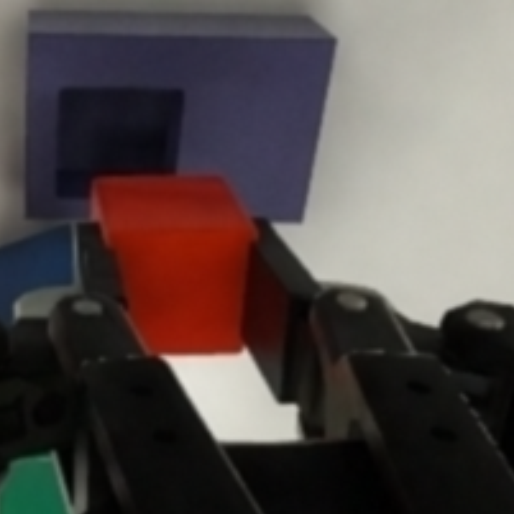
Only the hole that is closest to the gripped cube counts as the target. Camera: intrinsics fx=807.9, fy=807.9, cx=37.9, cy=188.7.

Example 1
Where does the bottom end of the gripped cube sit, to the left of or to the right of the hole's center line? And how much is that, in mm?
3 mm right

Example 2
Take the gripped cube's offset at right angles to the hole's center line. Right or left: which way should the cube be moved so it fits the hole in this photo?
left

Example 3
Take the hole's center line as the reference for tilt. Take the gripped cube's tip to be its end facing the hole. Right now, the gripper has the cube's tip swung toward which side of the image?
Left

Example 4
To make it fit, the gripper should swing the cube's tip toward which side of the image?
Right
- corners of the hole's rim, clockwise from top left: (58, 86), (185, 88), (173, 200), (54, 198)

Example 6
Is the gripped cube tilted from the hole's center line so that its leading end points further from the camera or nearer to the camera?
further
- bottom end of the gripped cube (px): (154, 233)
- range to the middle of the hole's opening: 20.8 cm

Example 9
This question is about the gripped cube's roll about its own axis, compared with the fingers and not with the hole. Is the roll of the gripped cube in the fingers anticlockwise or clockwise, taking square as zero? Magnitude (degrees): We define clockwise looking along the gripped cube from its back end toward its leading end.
1° anticlockwise

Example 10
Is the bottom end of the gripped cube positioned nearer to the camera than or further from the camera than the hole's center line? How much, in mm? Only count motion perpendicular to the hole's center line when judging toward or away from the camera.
12 mm further

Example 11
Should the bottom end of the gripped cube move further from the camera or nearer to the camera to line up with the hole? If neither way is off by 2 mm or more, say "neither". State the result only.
nearer
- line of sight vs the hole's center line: 24°
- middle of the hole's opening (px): (118, 145)
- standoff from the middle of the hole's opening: 27 mm
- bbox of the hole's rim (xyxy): [54, 86, 185, 200]
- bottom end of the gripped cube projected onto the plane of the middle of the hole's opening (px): (140, 181)
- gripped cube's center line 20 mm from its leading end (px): (169, 274)
